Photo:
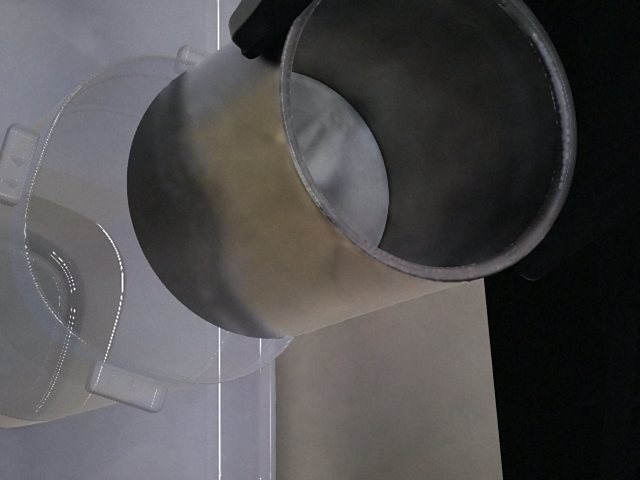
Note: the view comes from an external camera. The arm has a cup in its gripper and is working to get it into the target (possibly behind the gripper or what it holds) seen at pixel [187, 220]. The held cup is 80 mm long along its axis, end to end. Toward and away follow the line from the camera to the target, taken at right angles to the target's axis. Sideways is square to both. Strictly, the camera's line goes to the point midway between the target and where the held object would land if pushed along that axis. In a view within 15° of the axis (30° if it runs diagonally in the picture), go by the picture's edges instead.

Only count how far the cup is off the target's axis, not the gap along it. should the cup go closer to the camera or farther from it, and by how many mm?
closer to the camera, 19.0 mm
